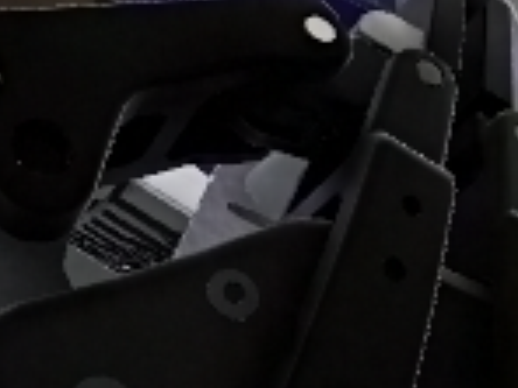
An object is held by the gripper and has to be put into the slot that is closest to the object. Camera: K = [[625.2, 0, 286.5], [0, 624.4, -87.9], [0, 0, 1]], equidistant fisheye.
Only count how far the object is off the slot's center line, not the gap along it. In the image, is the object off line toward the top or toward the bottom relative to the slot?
Toward the top

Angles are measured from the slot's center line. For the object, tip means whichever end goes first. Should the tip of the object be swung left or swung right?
It should be swung right.

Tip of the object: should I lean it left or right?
Right.

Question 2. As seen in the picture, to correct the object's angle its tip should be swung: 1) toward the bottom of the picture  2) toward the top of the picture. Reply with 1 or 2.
2
